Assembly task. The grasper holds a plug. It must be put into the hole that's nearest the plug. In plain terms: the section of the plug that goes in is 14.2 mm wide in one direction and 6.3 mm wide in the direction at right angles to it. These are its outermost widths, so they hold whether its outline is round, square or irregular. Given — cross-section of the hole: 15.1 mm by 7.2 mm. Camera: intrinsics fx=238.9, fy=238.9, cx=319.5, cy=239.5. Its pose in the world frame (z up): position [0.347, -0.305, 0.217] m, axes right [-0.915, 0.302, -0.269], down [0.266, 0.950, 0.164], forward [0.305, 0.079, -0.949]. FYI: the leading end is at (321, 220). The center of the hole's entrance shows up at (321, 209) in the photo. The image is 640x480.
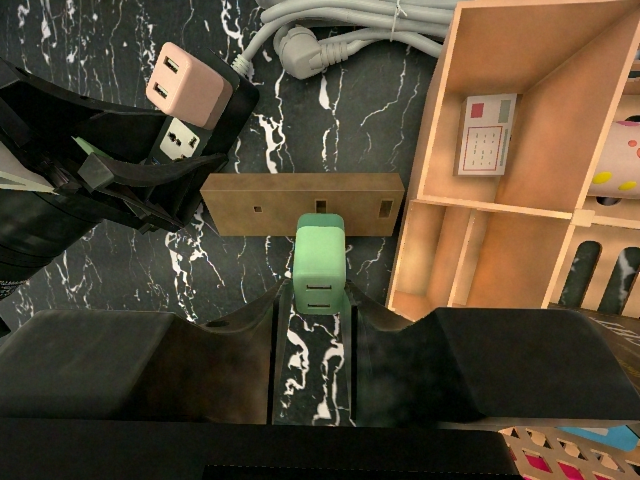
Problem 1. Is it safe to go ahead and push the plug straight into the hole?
No. Move the plug 4 mm towards the camera. Then guide it straight in.
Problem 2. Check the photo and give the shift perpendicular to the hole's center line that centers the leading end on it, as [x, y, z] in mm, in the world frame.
[-1.7, -3.1, 2.5]
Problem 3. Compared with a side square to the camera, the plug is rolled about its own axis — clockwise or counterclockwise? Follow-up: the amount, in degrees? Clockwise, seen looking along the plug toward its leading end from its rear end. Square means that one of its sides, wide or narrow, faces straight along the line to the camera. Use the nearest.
0 degrees
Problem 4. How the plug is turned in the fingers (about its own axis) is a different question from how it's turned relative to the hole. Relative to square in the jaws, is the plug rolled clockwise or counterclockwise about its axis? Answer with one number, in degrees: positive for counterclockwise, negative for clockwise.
-2
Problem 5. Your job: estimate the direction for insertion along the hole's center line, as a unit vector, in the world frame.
[0.00, -0.63, -0.78]
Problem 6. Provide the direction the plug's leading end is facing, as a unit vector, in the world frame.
[0.00, -0.62, -0.79]
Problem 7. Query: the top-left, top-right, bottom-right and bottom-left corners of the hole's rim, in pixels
(315, 200), (326, 200), (326, 217), (316, 217)
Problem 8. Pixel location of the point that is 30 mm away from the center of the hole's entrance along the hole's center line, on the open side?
(320, 240)
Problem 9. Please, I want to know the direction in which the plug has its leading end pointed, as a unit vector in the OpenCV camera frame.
[0.02, -0.71, 0.70]
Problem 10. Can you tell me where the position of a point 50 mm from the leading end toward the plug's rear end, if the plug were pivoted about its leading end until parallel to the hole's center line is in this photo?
(319, 281)
